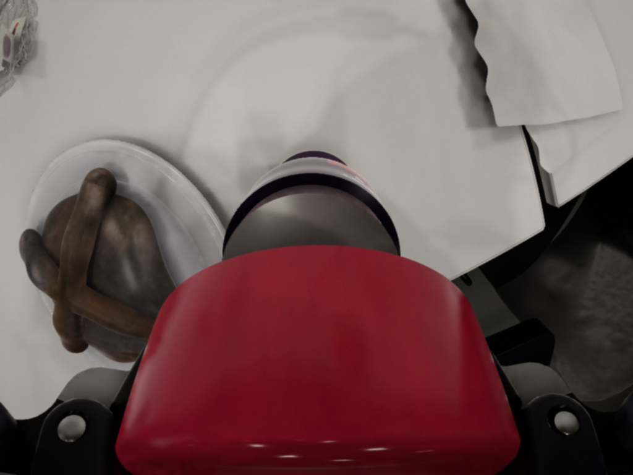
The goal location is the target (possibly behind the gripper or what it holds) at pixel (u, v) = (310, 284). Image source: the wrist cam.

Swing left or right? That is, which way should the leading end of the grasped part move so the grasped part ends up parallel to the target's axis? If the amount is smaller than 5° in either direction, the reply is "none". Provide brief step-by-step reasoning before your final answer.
Leading end at [316, 372]
10 mm back along its center line: [317, 431]
If it were straight, that would be at [316, 421]
The difference has a component of 1.3 px right
At about 7.38 px/mm, that's 1.3 / 7.38 = 0.2 mm
Its back end leans asin(0.2 / 10) = 1° that way, so its leading end points left
So: none
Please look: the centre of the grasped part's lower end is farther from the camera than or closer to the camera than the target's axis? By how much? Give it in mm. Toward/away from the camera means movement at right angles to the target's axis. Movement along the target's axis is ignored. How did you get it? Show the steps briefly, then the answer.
Leading end at [316, 372], target at [310, 284]
Gap along the axis ≈ 27.1 mm
Pushed straight on, it lands at [316, 291]
Its miss has a component of 6.5 px farther from the camera
Scale that way ≈ 3.84 px/mm
Offset = 6.5 / 3.84 = 1.7 mm
So: 1.7 mm farther
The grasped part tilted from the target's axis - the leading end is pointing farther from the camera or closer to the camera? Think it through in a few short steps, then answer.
Leading end at [316, 372]
10 mm back along its center line: [317, 431]
If it were straight, that would be at [316, 421]
The difference has a component of 12.0 px farther from the camera
At about 4.19 px/mm, that's 12.0 / 4.19 = 2.9 mm
Its back end leans asin(2.9 / 10) = 17° that way, so its leading end points closer to the camera
So: Closer
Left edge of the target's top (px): [220, 281]
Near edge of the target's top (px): [311, 192]
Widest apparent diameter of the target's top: 180 px
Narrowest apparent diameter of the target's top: 160 px
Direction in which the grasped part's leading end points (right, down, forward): [-0.01, -0.58, 0.81]
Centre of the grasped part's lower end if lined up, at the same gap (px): [307, 364]
